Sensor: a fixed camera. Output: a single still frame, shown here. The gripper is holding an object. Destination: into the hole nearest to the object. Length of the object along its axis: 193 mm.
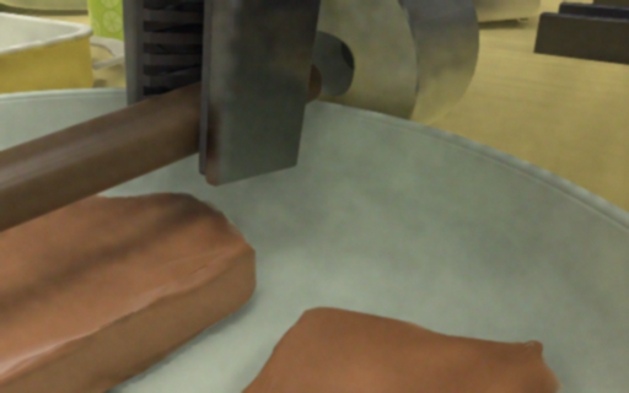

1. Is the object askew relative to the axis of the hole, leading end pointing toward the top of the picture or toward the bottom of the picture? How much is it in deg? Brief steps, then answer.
Leading end at (307, 76)
50 mm back along its center line: (131, 140)
If it were straight, that would be at (131, 137)
The difference has a component of 2.2 px toward the bottom of the picture
At about 5.76 px/mm, that's 2.2 / 5.76 = 0.4 mm
Its tail end leans asin(0.4 / 50) = 0° that way
So: 0 degrees
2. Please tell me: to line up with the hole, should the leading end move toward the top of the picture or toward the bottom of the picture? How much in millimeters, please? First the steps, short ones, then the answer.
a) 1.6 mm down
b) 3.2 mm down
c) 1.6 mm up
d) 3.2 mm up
Leading end at (307, 76), hole at (323, 63)
Gap along the axis ≈ 8.4 mm
Pushed straight in, it lands at (328, 68)
Its miss has a component of 6.5 px toward the bottom of the picture
Scale that way ≈ 4.09 px/mm
Offset = 6.5 / 4.09 = 1.6 mm
So: c
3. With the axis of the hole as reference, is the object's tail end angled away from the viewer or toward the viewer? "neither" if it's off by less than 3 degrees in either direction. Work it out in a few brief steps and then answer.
Leading end at (307, 76)
50 mm back along its center line: (131, 140)
If it were straight, that would be at (131, 137)
The difference has a component of 0.8 px away from the viewer
At about 2.94 px/mm, that's 0.8 / 2.94 = 0.3 mm
Its tail end leans asin(0.3 / 50) = 0° that way
So: neither
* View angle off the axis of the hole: 39 degrees
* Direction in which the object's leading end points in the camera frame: [0.62, -0.38, 0.69]
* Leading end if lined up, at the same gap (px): (302, 70)
